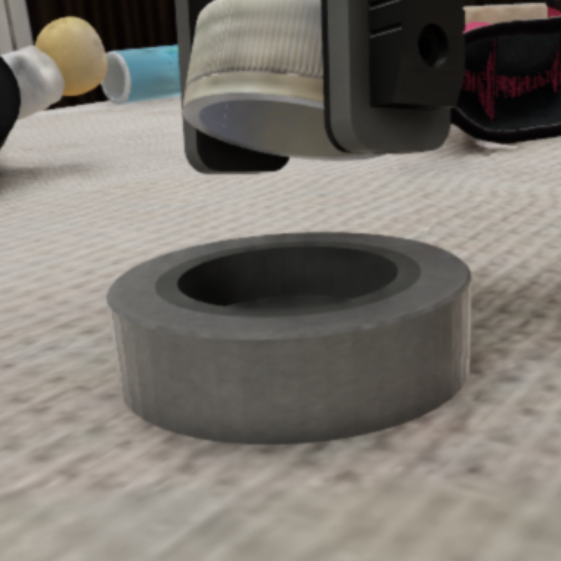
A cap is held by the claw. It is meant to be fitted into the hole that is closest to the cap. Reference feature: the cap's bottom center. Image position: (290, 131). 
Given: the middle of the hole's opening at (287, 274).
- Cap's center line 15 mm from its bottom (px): (302, 50)
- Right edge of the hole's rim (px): (397, 267)
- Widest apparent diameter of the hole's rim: 221 px
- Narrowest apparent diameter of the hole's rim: 61 px
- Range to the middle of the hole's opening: 17.0 cm
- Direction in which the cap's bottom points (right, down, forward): [-0.14, 0.99, 0.00]
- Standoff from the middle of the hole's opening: 26.0 mm
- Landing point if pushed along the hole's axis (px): (298, 268)
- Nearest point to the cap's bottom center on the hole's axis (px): (278, 134)
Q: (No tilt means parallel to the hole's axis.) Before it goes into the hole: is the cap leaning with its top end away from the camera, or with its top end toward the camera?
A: away
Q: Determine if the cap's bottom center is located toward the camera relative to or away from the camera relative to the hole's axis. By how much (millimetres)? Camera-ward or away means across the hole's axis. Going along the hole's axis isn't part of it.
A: Away, 3.6 mm
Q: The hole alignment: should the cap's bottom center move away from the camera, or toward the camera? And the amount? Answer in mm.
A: Toward, 3.6 mm
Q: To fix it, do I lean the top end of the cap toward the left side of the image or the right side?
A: Left side
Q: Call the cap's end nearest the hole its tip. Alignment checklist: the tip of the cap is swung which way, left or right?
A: left
